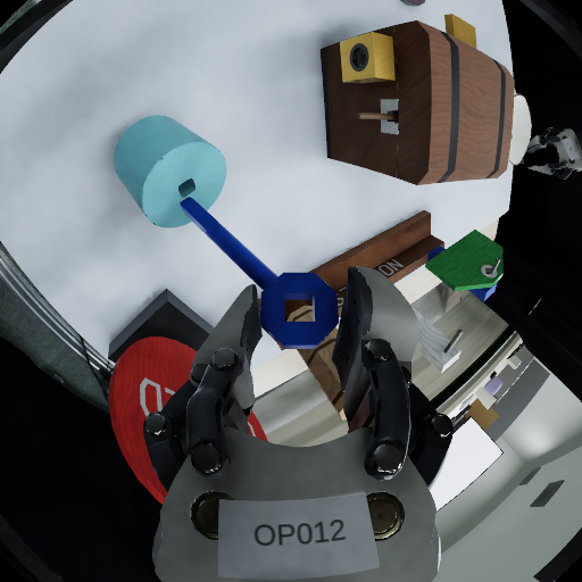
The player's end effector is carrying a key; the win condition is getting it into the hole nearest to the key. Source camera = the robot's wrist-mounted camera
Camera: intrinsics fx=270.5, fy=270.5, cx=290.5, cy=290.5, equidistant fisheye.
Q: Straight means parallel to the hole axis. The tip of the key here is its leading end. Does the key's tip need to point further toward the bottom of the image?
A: No

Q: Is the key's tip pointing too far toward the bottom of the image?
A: Yes

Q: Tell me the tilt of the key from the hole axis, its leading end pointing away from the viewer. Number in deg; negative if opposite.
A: -0.9
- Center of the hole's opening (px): [187, 188]
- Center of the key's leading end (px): [185, 202]
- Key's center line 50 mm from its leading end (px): [238, 252]
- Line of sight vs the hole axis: 43.2 degrees
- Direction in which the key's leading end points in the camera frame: [-0.71, -0.65, 0.26]
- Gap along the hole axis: 8.5 mm
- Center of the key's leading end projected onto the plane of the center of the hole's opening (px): [178, 196]
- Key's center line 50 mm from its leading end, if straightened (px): [235, 254]
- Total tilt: 2.0 degrees
